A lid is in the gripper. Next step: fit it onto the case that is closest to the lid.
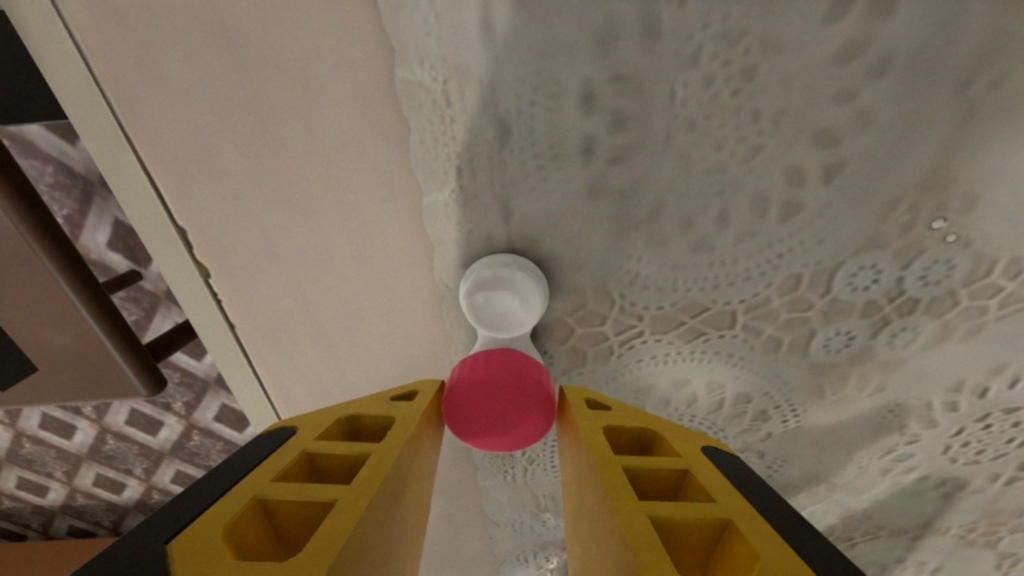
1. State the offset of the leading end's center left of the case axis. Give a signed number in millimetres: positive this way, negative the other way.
-0.7
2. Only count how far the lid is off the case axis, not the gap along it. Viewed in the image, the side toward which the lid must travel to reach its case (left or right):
Left
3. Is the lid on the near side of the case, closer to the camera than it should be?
No
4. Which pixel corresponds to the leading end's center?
[500, 391]
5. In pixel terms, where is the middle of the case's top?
[503, 305]
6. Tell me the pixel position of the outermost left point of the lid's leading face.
[445, 388]
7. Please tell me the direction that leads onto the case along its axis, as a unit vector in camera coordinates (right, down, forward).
[0.01, -0.47, 0.88]
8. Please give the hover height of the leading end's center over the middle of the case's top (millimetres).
30.3 mm
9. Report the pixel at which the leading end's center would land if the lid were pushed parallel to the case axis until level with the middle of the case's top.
[504, 326]
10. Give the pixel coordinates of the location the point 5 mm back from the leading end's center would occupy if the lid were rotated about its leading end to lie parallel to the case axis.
[499, 406]
